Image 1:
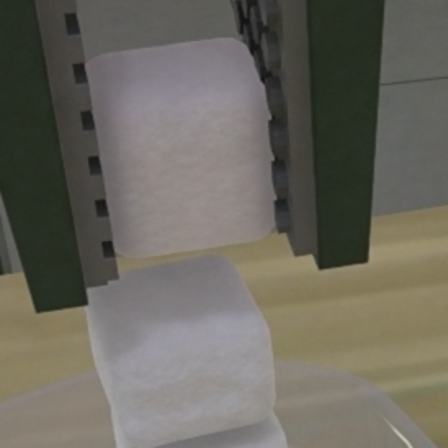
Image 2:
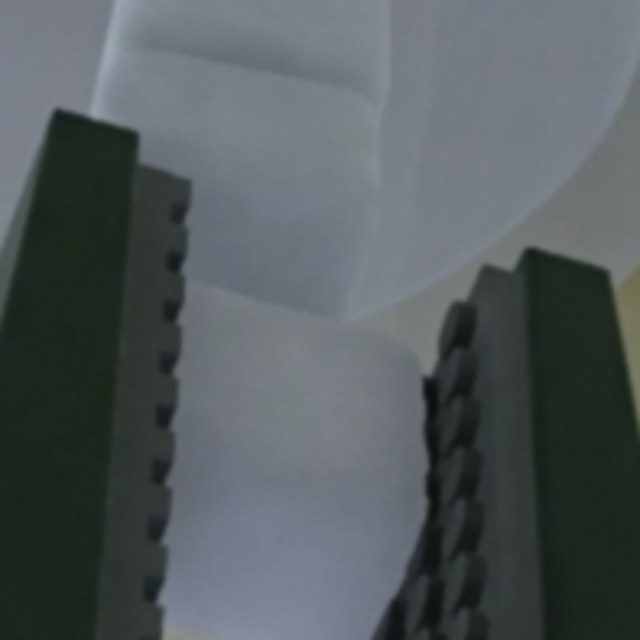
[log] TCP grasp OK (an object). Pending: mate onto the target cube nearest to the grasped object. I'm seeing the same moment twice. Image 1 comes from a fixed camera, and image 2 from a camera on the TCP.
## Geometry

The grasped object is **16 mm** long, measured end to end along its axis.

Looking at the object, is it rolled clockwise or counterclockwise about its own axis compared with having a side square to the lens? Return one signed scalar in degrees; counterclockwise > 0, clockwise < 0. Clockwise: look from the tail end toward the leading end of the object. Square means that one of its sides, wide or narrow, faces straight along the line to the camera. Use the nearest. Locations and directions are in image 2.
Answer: -17

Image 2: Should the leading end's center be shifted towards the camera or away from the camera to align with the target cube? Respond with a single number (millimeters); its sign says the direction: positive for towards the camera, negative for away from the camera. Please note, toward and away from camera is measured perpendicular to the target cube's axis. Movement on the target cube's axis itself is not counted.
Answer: 0.1

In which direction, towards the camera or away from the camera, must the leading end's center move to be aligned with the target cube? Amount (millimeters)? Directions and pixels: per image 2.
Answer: 0.1 mm towards

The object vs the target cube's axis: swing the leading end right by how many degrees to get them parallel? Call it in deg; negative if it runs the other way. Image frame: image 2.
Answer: 0

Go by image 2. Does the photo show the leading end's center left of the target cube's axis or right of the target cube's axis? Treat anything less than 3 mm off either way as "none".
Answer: none

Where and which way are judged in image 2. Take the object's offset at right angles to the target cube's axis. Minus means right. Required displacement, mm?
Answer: 2.4 mm

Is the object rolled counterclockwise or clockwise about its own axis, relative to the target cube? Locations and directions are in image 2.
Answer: Clockwise

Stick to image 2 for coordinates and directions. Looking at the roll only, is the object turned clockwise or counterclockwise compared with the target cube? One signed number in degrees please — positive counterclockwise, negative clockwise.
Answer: -5

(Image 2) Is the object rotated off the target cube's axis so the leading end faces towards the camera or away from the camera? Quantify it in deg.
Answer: 1° towards

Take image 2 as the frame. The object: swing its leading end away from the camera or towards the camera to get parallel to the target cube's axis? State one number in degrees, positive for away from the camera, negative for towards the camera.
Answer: 1

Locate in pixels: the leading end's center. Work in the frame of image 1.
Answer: (188, 224)

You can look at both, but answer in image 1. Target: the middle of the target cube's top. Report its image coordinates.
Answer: (173, 297)

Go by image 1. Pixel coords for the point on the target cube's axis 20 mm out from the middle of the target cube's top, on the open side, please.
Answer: (150, 112)

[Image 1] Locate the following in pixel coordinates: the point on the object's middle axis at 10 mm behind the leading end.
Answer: (177, 131)

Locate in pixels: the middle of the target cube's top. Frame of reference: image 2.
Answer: (214, 295)

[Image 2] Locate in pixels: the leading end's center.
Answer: (255, 378)

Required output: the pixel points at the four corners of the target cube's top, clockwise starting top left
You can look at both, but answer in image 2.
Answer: (111, 157), (379, 212), (312, 427), (55, 375)

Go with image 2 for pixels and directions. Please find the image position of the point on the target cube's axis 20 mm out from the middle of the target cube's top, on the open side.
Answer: (205, 520)

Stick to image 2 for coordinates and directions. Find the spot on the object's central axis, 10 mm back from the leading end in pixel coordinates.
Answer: (251, 495)

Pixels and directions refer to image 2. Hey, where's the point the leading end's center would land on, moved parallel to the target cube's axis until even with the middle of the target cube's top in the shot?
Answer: (257, 297)

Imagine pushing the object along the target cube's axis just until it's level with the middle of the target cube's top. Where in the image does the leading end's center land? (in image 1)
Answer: (195, 289)
